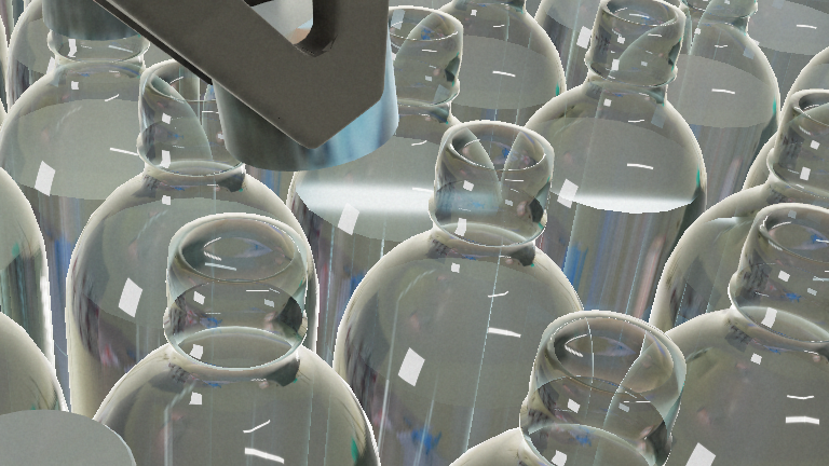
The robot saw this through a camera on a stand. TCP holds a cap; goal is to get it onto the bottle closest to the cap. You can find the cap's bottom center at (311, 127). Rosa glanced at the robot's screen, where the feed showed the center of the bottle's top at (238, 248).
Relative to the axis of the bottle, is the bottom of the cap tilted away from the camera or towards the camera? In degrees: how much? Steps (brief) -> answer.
If it were straight, the cap would be seen about 62° from end-on
It's seen about 63° from end-on
Its top leans 63 - 62 = 1° away from the camera, so its bottom points towards the camera
Final answer: towards, 1°
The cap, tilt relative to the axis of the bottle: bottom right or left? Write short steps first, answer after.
Bottom at (311, 127)
10 mm back along its center line: (302, 70)
If it were straight, that would be at (315, 70)
The difference has a component of 12.6 px left
At about 6.49 px/mm, that's 12.6 / 6.49 = 1.9 mm
Its top leans asin(1.9 / 10) = 11° that way, so its bottom points right
Final answer: right
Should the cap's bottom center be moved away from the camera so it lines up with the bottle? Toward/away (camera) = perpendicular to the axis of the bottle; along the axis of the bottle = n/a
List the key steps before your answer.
Bottom at (311, 127), bottle at (238, 248)
Gap along the axis ≈ 30.3 mm
Pushed straight on, it lands at (301, 282)
Its miss has a component of 31.2 px towards the camera
Scale that way ≈ 3.22 px/mm
Offset = 31.2 / 3.22 = 9.7 mm
Final answer: yes
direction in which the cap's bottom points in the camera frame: [0.09, 0.84, 0.54]
